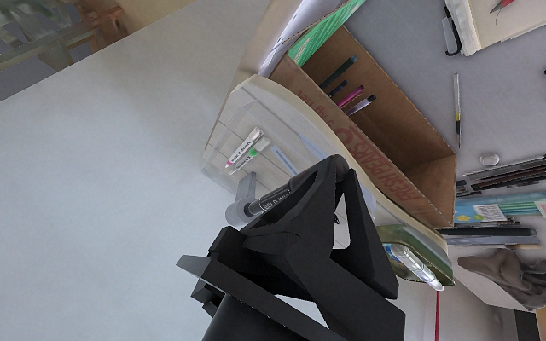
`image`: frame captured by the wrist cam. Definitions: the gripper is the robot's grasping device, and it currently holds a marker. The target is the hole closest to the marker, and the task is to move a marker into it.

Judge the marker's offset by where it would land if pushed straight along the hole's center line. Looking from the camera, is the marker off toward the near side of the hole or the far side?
Near side
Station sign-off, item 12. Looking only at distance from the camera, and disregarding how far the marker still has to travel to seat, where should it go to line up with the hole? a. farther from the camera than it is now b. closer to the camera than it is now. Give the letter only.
a
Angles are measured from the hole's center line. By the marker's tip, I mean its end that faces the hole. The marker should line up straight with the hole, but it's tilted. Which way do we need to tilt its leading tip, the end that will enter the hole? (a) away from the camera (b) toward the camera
a
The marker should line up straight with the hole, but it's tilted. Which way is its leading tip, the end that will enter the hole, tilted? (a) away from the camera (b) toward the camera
b
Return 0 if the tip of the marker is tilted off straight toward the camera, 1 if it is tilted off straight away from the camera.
0
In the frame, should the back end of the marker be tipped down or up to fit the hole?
down
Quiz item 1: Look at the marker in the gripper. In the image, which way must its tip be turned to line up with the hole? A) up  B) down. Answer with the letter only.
A
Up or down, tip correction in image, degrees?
Up 3.2°
